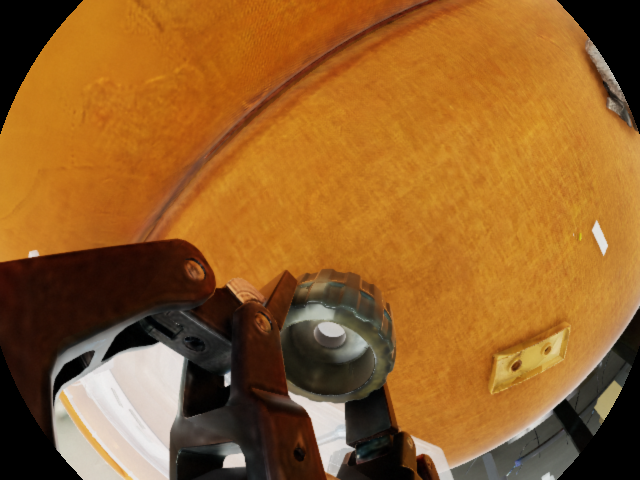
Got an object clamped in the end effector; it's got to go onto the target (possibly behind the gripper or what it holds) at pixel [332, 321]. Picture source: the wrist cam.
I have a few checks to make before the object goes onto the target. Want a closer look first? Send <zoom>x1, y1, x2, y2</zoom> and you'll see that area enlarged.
<zoom>230, 190, 430, 390</zoom>
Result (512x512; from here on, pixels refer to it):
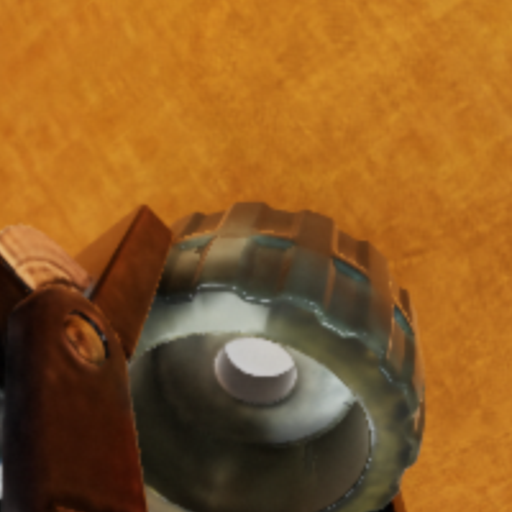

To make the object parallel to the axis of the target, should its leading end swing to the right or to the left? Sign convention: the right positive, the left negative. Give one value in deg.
1

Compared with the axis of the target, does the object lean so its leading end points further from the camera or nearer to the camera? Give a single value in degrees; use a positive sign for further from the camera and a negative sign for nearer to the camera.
-4
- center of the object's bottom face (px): [262, 343]
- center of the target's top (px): [262, 336]
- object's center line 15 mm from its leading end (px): [250, 388]
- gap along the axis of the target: 2.3 mm
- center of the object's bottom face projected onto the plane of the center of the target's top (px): [264, 338]
